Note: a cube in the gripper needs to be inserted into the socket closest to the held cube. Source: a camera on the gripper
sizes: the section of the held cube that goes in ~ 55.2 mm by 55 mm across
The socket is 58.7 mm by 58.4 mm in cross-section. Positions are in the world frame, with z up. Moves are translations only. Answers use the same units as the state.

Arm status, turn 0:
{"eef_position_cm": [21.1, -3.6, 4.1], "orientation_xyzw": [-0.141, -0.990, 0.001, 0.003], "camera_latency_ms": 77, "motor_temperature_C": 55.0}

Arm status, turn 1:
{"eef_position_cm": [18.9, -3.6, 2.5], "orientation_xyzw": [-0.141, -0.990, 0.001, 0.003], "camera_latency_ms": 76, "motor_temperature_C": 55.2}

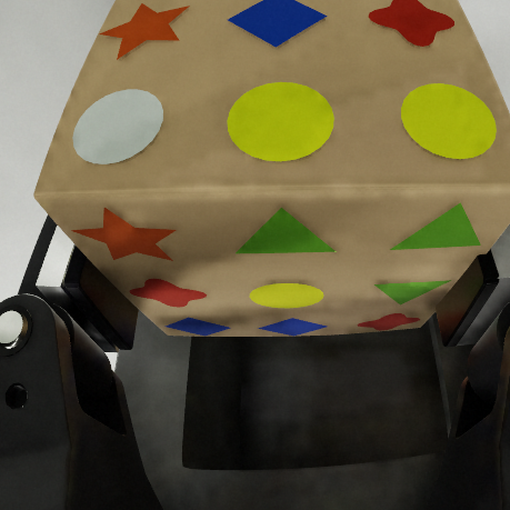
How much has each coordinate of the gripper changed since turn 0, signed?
[-2.2, 0.0, -1.6]
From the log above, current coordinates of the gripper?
[18.9, -3.6, 2.5]
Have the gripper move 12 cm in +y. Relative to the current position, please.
[0.0, 12.0, 0.0]
